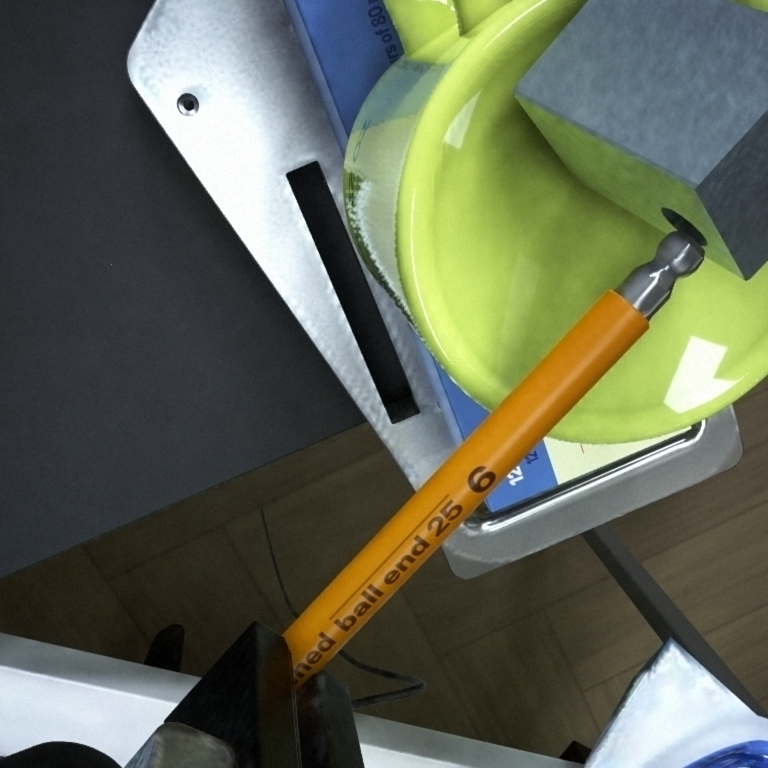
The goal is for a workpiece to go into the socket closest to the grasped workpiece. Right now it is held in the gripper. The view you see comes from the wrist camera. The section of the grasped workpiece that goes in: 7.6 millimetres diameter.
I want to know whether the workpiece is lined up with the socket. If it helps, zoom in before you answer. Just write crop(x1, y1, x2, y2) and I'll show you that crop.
crop(538, 140, 768, 370)
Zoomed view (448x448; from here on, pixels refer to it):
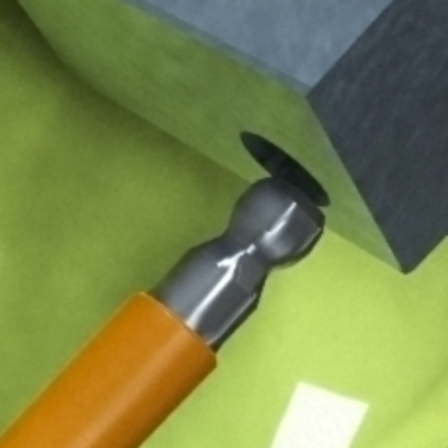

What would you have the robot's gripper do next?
Shift the workpiece 2.1 mm left and 6.9 mm to the far side. Then guide it straight in.

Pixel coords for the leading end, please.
(299, 198)

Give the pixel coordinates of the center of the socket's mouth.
(284, 169)

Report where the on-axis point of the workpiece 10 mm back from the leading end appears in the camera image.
(194, 308)

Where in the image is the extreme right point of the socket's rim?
(329, 206)

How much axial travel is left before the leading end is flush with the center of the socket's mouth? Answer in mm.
2.4 mm

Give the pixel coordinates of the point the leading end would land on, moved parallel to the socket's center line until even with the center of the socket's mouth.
(325, 170)

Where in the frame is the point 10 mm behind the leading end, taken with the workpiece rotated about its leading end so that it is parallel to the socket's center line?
(196, 309)

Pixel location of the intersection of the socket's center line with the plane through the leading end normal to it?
(260, 195)
